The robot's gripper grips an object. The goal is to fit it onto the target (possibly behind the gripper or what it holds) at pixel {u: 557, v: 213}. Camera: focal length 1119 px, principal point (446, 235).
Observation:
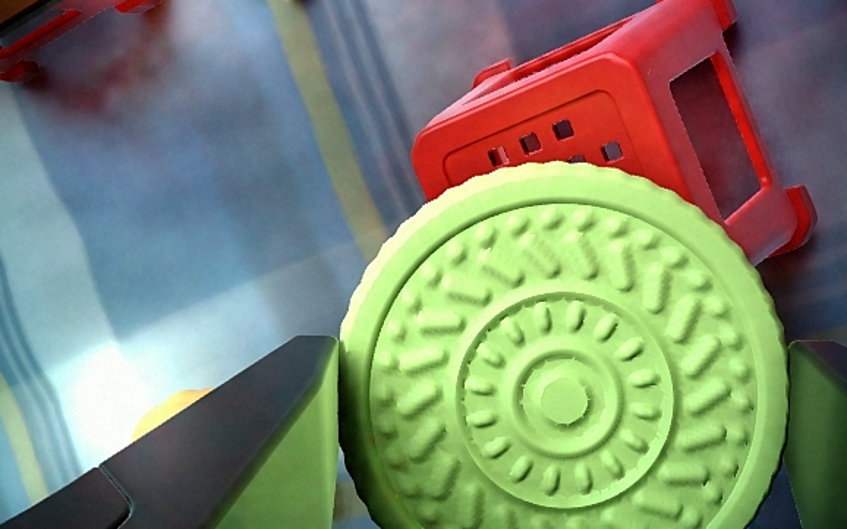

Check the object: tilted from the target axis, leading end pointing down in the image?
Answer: Yes

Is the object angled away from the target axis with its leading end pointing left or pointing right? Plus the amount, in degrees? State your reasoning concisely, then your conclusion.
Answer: Leading end at (556, 382)
10 mm back along its center line: (566, 407)
If it were straight, that would be at (526, 419)
The difference has a component of 38.2 px right
At about 10.48 px/mm, that's 38.2 / 10.48 = 3.6 mm
Its back end leans asin(3.6 / 10) = 21° that way, so its leading end points left
Final answer: Left, 21 degrees

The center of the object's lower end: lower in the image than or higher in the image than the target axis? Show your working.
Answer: Leading end at (556, 382), target at (557, 213)
Gap along the axis ≈ 11.1 mm
Pushed straight on, it lands at (585, 347)
Its miss has a component of 130.7 px down in the image
Scale that way ≈ 8.8 px/mm
Offset = 130.7 / 8.8 = 14.9 mm
Final answer: Lower

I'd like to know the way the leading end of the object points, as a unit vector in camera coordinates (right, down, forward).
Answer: [0.00, -0.10, 0.99]

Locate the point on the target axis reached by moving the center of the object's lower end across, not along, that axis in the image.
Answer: (525, 236)

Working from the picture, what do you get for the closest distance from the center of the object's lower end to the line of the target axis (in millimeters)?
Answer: 15.3 mm
